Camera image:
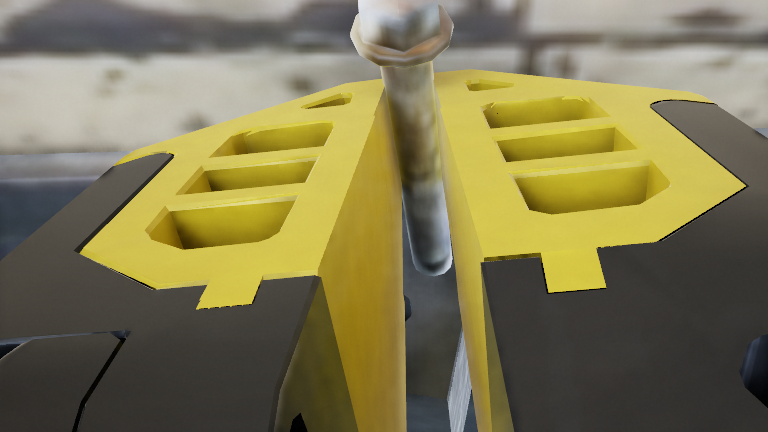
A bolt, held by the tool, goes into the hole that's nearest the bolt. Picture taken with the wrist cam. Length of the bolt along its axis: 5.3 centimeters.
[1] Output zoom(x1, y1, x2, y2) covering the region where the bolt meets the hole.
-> zoom(320, 120, 560, 360)
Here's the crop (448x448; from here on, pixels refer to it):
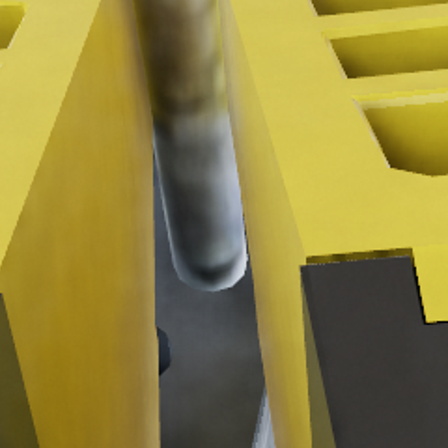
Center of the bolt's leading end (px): [210, 262]
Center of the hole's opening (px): [134, 352]
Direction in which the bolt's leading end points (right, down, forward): [0.12, 0.59, 0.80]
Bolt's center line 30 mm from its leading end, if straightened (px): [184, 22]
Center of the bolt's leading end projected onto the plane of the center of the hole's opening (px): [216, 320]
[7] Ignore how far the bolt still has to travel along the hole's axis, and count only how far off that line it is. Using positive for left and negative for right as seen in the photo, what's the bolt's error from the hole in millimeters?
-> -7.5 mm
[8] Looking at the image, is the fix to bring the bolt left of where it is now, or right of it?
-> The fix is to bring it left.
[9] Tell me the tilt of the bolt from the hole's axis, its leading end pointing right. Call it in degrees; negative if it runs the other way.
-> +1
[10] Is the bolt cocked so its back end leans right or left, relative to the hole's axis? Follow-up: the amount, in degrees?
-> Left, 1°
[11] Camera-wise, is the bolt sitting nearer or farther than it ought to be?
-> farther
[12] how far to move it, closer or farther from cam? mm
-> closer, 1.9 mm
